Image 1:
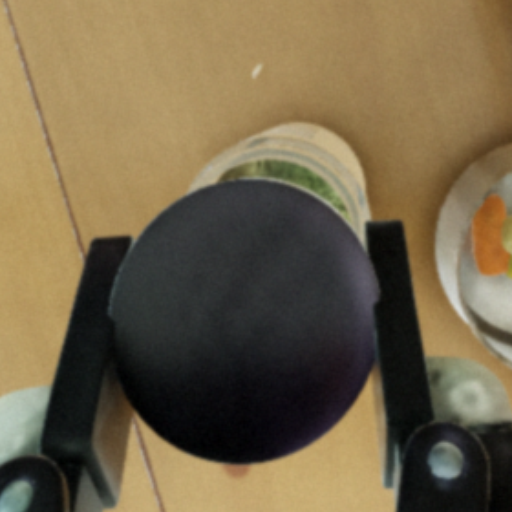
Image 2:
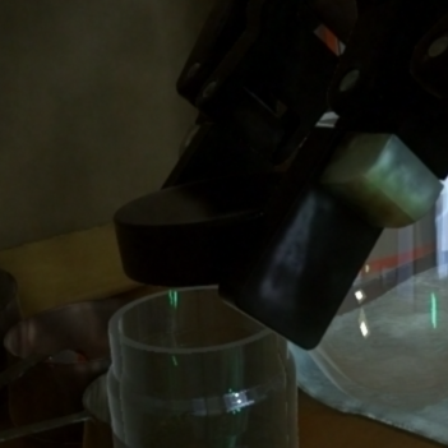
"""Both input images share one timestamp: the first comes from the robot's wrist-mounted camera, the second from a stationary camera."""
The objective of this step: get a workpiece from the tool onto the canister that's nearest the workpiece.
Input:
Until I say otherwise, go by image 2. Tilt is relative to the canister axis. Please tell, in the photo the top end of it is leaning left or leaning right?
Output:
left
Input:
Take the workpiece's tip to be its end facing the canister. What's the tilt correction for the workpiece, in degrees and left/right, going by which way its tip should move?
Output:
6° left
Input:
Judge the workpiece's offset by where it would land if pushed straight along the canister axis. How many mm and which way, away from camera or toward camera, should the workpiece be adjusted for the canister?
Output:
1.5 mm toward the camera.
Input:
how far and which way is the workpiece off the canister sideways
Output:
6.9 mm right
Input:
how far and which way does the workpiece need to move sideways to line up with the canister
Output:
6.9 mm left
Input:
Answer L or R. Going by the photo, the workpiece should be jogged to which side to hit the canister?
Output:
L
